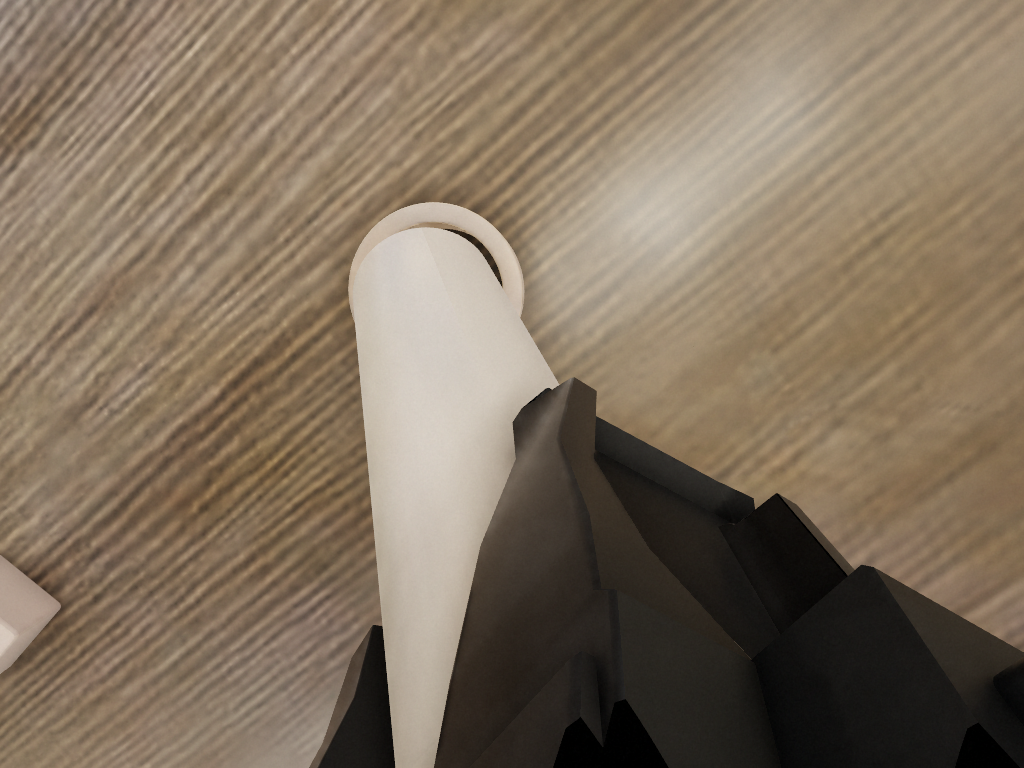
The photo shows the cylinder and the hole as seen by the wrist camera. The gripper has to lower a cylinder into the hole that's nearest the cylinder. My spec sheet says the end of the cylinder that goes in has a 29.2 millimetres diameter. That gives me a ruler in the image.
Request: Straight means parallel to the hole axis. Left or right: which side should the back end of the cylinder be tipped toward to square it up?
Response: Left
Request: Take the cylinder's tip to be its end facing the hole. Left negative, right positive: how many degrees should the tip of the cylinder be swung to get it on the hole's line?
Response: 18°
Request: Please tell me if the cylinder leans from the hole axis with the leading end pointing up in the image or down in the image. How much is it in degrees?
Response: up, 24°
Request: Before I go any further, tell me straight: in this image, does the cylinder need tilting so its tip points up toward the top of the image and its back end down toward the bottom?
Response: No
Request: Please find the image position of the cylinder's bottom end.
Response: [425, 295]
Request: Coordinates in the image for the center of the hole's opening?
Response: [434, 293]
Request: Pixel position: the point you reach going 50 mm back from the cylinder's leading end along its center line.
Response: [476, 454]
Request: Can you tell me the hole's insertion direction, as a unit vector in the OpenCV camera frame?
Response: [0.05, -0.18, 0.98]
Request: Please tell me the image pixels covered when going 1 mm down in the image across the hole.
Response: 4.4
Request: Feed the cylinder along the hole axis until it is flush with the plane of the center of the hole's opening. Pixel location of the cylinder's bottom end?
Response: [436, 294]
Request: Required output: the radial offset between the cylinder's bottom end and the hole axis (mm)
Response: 0.5 mm
